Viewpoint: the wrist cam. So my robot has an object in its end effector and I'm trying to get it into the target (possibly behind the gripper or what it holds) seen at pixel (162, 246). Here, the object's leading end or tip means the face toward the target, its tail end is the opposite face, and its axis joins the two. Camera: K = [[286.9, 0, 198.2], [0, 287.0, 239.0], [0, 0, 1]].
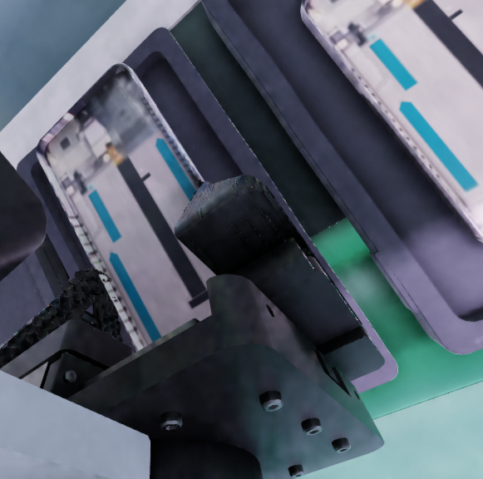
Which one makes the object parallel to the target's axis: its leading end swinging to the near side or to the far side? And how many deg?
1° to the far side
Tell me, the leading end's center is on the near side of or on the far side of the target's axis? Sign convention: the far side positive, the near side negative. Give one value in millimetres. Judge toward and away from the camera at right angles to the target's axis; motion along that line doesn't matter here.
-11
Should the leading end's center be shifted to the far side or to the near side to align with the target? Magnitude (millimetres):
11 mm to the far side
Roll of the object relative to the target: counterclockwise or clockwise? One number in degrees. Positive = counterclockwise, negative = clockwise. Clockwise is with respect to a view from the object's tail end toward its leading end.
0
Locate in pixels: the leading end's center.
x=151, y=228
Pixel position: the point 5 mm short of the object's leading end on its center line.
x=146, y=228
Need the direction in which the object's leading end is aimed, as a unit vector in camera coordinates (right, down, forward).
[0.35, 0.00, 0.94]
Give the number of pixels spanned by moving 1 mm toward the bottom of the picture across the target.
1.5
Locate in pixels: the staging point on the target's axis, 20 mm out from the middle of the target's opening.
x=147, y=246
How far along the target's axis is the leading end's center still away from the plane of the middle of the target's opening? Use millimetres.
35 mm
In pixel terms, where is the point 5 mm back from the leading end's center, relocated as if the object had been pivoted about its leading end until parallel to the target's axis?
x=146, y=228
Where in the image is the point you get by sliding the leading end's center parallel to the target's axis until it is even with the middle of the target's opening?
x=178, y=230
